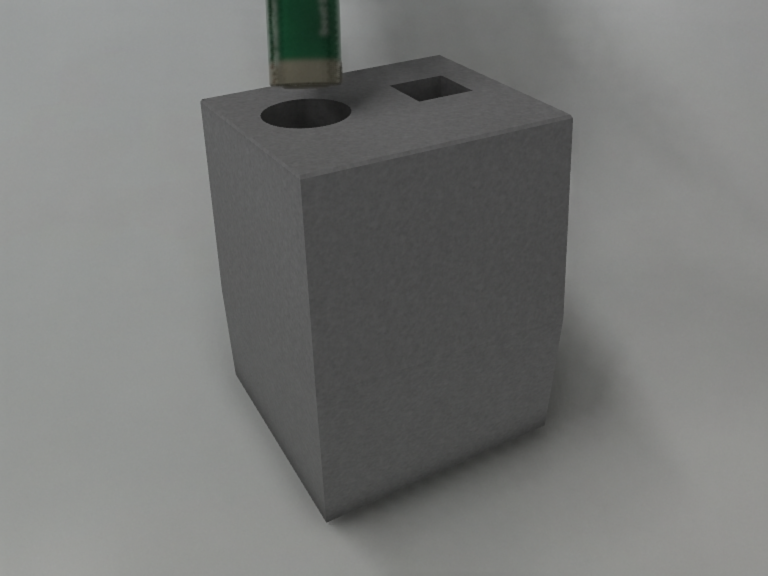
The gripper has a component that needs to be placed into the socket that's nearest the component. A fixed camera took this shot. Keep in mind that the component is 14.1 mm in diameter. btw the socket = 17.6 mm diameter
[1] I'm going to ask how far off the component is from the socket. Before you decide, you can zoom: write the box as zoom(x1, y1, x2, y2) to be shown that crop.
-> zoom(210, 0, 390, 180)
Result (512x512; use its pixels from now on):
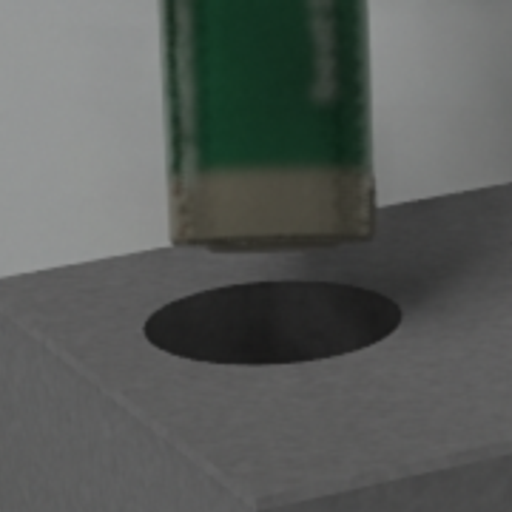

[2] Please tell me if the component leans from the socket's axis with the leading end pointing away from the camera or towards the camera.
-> Towards

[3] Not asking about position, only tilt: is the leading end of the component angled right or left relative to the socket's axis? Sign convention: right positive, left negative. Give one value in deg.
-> -1

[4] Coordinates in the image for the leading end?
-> (274, 250)

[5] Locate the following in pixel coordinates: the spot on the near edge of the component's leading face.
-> (275, 246)

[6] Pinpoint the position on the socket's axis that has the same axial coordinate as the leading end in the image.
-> (268, 250)

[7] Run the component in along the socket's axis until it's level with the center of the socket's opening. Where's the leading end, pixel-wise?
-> (278, 321)

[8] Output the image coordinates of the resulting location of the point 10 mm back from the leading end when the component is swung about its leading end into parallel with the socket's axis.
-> (264, 103)

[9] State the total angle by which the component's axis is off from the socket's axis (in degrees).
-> 20°
